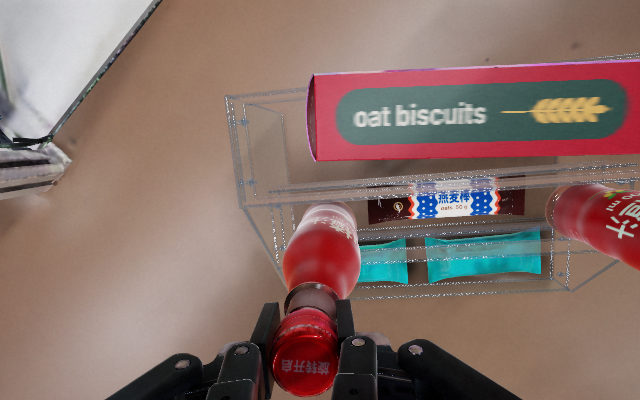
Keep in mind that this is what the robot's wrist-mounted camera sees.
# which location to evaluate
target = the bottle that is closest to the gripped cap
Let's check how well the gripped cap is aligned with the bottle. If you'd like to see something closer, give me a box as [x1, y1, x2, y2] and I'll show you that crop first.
[220, 270, 340, 390]
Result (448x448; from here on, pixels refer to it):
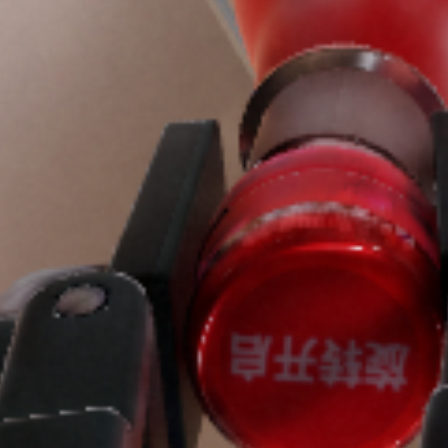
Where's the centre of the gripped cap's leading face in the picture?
[326, 259]
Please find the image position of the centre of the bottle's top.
[331, 224]
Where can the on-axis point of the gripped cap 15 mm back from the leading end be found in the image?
[321, 336]
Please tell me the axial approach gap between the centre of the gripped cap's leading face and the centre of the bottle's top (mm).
4.4 mm
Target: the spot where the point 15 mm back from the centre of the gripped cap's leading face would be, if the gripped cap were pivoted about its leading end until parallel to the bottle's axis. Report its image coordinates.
[309, 346]
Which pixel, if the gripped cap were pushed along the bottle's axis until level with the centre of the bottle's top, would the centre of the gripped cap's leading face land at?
[330, 237]
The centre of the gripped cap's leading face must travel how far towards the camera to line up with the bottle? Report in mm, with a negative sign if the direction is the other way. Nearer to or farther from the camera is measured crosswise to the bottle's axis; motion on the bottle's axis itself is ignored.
1.7
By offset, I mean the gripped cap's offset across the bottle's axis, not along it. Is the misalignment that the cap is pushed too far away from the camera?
Yes
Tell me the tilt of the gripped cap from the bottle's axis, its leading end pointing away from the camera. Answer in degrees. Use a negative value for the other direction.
5
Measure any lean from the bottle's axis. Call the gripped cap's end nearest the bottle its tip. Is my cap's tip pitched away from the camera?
Yes.
